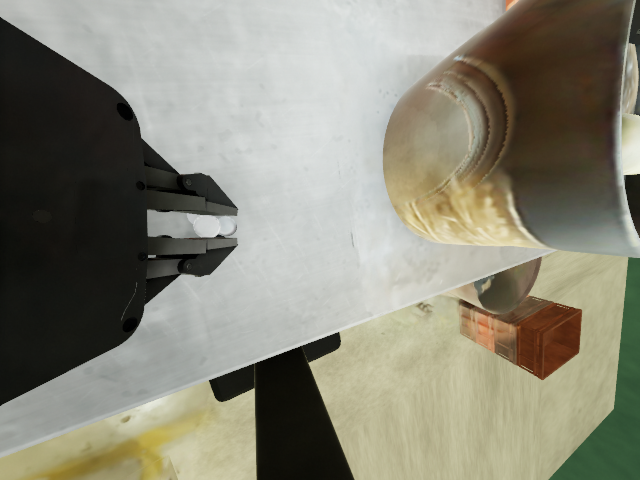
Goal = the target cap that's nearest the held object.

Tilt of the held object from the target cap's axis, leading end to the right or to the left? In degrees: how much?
Unclear from this view: probably between 41.0° left and 32.0° right. I'd look again from closer, or from another side.
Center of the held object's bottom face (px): (207, 226)
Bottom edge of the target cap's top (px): (226, 236)
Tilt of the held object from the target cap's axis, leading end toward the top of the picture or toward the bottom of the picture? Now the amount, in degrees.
Can't tell exactly from this view: somewhere between 68.0° up and 12.0° down. I'd look again from closer, or from another side.
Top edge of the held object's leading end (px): (206, 214)
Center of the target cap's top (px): (226, 226)
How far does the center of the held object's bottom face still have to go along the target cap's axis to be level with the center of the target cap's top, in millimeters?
Hard to tell when looking along the axis: roughly 17 to 39 mm. A side view would settle it.
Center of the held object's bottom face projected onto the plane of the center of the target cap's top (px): (213, 225)
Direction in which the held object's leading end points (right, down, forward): [-0.40, -0.09, 0.91]
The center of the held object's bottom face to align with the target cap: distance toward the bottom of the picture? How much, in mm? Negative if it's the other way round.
1
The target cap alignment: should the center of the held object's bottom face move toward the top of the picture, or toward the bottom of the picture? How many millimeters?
1 mm down
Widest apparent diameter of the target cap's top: 22 px
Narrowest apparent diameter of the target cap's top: 20 px
